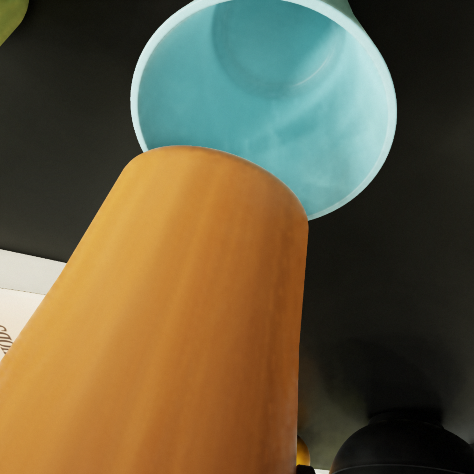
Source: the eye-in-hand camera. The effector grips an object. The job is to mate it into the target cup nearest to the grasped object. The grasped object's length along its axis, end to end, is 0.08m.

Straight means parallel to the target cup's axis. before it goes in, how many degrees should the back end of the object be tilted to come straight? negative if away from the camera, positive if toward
+16°

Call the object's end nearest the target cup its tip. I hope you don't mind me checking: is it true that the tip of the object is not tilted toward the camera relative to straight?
No

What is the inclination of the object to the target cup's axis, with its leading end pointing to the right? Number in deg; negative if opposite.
+3

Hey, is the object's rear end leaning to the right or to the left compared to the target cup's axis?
Left

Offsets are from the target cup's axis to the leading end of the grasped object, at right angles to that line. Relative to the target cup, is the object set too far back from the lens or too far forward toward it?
Too far back from the lens, 20 mm.

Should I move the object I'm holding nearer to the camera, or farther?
I should move it nearer.

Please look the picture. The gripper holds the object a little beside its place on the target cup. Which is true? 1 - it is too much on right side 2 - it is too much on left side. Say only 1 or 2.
2

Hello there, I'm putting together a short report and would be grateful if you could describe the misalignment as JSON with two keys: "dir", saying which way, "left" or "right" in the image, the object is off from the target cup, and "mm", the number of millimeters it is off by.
{"dir": "left", "mm": 8}
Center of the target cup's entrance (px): (257, 134)
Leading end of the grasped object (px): (217, 201)
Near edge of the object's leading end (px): (225, 146)
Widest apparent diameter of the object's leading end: 178 px
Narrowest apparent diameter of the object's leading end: 91 px
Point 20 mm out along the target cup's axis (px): (249, 175)
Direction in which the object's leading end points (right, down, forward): [0.24, -0.87, 0.44]
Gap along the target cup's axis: 11 mm
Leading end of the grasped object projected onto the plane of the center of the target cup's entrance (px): (222, 179)
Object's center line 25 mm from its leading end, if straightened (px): (201, 261)
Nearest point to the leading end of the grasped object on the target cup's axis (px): (253, 156)
